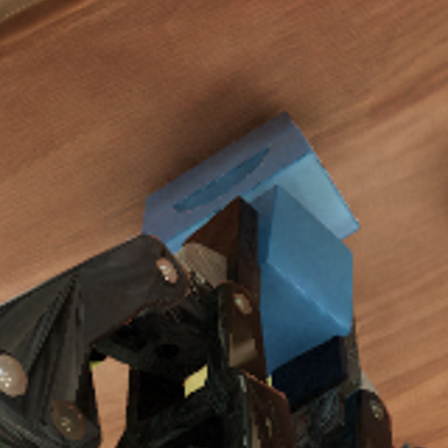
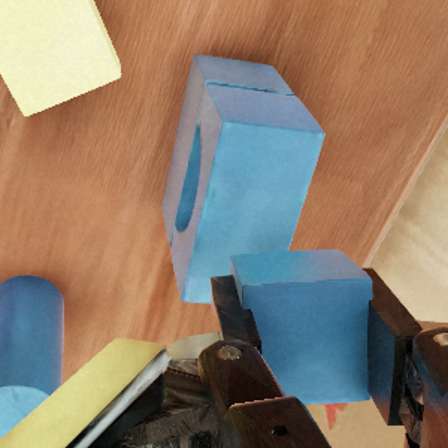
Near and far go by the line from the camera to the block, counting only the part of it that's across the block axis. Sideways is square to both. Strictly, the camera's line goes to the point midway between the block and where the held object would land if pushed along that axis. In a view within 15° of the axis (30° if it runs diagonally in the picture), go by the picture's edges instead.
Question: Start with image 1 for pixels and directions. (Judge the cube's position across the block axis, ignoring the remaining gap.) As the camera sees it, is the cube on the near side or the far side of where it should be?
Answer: the near side
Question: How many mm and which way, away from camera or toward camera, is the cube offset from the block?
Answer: 9.2 mm toward the camera.
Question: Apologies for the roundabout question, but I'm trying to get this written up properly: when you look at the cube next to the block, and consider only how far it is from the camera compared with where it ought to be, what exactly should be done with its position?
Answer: Move it farther from the camera
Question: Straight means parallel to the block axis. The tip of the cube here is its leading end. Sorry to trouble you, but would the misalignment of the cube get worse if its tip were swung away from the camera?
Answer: No
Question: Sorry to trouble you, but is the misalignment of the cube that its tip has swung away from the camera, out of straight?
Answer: No
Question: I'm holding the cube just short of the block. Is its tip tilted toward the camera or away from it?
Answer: Toward the camera.
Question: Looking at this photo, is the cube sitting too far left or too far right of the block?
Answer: It's sitting too far right.
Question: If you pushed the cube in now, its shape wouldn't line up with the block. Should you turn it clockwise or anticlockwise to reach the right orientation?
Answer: Turn it clockwise.
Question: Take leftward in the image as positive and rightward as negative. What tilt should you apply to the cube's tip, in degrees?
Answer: 15°
